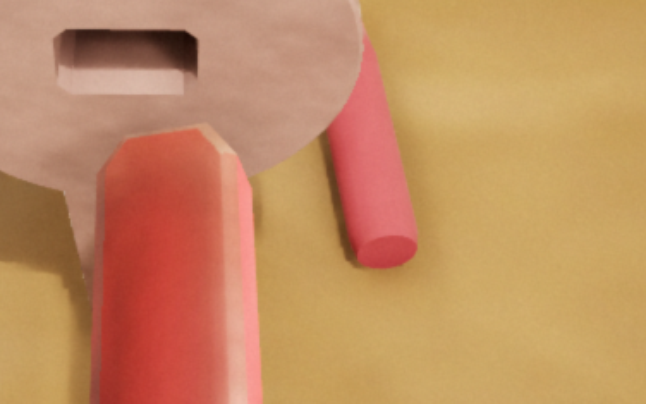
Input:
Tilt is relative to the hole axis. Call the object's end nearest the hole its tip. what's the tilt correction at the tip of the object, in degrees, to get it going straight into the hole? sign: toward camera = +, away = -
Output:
-5.6°
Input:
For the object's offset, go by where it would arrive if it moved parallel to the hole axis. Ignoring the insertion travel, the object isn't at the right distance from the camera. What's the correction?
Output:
Bring it closer to the camera.
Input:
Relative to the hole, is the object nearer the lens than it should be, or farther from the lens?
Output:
Farther
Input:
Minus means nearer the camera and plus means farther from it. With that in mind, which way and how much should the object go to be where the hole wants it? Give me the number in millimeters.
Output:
-4.9 mm
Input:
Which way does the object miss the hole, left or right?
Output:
right
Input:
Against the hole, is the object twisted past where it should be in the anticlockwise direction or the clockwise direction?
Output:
anticlockwise
